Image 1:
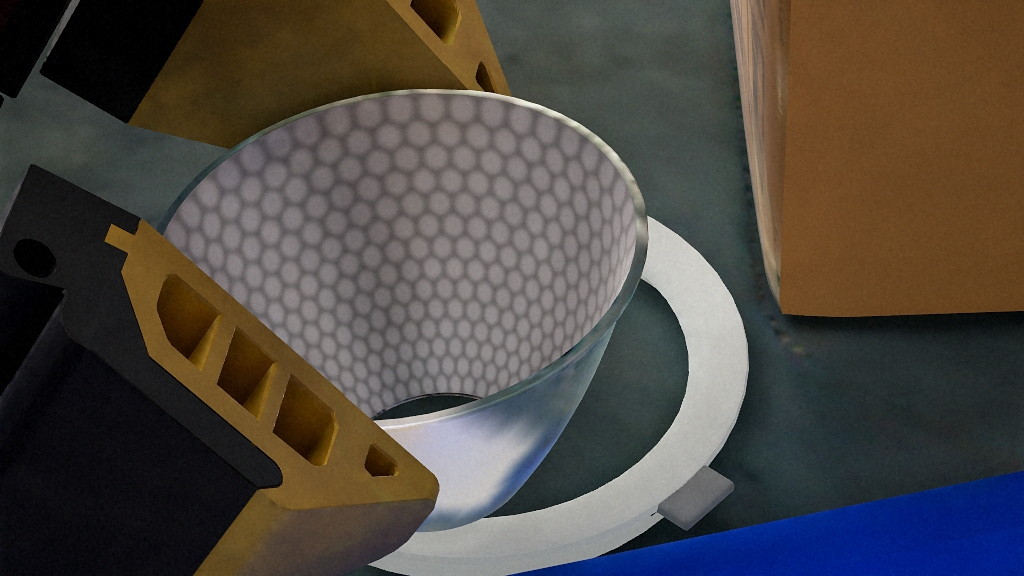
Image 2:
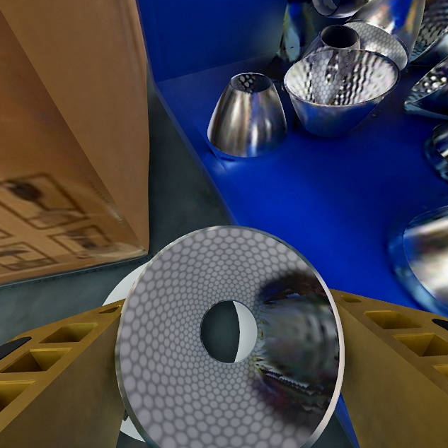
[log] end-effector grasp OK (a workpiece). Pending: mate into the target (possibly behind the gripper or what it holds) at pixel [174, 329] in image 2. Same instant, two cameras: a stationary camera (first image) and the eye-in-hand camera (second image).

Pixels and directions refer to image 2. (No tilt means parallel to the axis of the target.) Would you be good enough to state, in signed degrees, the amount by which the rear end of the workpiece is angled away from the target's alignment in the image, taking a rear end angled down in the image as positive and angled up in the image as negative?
+5°
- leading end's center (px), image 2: (228, 330)
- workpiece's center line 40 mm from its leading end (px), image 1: (398, 273)
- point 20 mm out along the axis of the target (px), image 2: (166, 323)
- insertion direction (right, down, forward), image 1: [0.04, 0.73, 0.69]
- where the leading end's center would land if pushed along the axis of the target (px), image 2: (228, 331)
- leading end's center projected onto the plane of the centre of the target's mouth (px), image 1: (436, 480)
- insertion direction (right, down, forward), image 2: [0.00, 0.54, 0.84]

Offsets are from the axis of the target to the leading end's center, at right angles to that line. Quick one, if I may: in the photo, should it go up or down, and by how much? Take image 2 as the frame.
Up, 1 mm

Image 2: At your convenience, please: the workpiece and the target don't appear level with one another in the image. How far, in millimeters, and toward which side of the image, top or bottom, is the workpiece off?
Toward the bottom, 1 mm
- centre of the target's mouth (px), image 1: (478, 354)

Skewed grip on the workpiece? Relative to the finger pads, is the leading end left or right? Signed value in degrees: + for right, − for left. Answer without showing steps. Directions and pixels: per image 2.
-1
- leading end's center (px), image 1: (434, 459)
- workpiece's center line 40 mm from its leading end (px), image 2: (229, 325)
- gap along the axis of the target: 5 mm

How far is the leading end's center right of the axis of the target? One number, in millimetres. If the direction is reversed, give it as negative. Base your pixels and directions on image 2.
29

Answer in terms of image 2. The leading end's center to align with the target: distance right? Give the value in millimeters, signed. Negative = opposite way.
-29
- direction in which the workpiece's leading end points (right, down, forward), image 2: [0.01, 0.47, 0.88]
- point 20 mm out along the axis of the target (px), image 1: (472, 267)

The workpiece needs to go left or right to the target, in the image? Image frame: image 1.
Right

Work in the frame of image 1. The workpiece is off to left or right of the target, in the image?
Left
